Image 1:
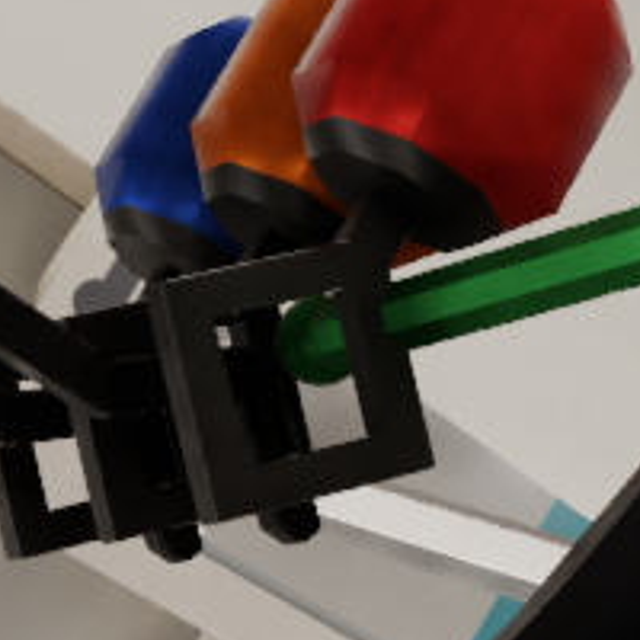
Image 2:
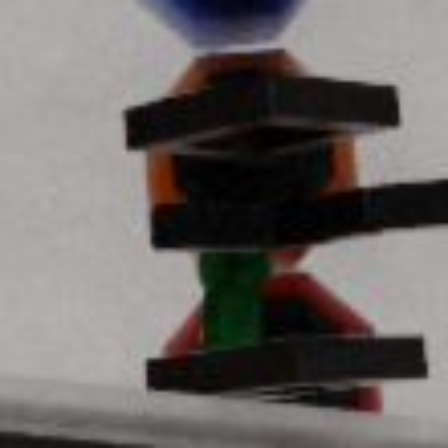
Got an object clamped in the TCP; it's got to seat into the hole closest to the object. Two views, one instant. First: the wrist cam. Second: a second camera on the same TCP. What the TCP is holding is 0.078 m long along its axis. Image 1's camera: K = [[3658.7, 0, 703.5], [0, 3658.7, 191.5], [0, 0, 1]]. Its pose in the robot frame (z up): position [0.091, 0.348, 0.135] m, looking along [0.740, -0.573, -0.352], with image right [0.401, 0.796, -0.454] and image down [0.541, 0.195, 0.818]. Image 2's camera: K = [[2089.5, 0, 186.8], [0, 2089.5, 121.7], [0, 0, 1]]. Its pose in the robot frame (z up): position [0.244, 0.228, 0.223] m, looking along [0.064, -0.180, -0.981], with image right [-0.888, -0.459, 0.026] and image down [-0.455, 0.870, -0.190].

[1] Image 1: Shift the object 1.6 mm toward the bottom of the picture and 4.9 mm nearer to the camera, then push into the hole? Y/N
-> No. Swing the object's tail end 13° nearer to the camera, pivoting on its leading end. Then make that move, and slide it straight in.
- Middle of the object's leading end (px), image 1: [295, 348]
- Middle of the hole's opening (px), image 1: [195, 404]
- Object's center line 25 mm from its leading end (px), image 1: [554, 271]
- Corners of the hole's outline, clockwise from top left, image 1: [113, 348], [243, 320], [275, 458], [145, 488]
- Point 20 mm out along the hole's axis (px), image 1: [319, 370]
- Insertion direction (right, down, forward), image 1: [-0.47, 0.14, 0.87]
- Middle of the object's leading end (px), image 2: [237, 228]
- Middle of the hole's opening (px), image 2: [264, 138]
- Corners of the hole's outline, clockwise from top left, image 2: [177, 146], [269, 124], [350, 131], [259, 152]
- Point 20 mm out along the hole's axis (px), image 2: [292, 431]
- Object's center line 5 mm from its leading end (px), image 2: [232, 299]
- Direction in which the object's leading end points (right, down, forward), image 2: [0.07, -1.00, 0.00]
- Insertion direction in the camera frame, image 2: [-0.09, -0.98, 0.17]
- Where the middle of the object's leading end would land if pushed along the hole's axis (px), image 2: [230, 152]
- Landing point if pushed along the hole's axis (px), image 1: [262, 357]
